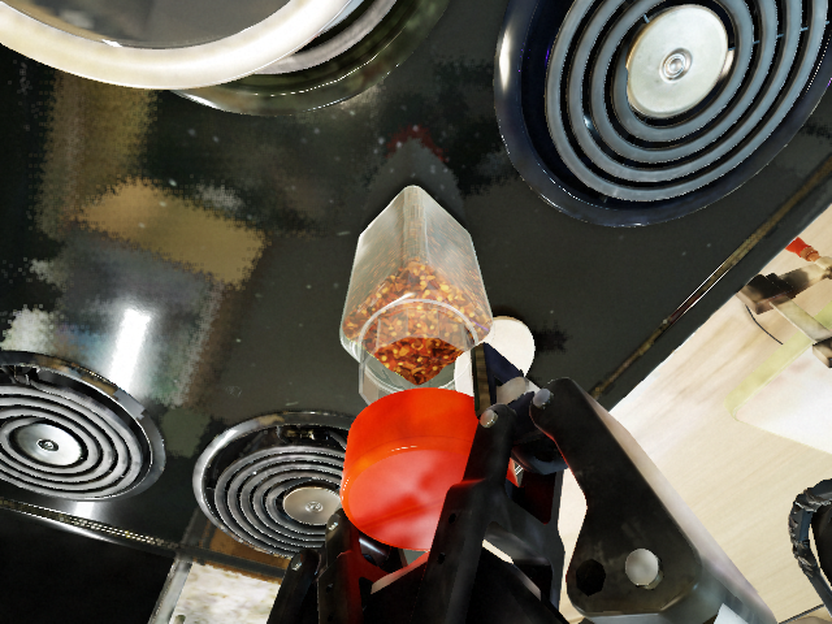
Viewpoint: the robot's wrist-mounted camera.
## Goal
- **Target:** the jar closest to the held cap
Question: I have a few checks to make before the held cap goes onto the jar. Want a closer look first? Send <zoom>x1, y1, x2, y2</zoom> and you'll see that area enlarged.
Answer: <zoom>320, 260, 570, 510</zoom>
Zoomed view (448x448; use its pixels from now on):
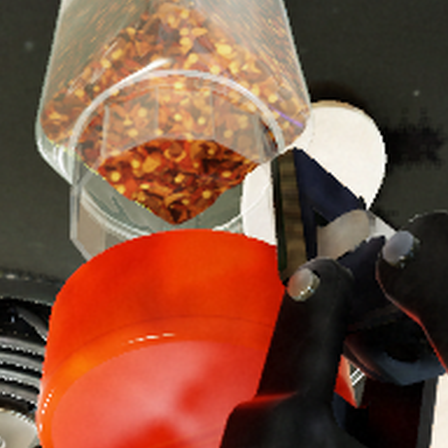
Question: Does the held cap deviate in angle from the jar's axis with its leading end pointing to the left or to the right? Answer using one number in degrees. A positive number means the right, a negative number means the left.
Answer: 1.2
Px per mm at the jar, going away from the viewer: 3.3
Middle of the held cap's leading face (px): [194, 335]
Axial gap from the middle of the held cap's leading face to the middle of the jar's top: 32.9 mm
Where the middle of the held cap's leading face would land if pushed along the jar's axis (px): [189, 221]
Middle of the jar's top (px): [178, 221]
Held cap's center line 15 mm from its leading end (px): [195, 402]
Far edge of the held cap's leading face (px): [197, 424]
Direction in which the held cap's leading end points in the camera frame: [0.01, -0.56, 0.83]
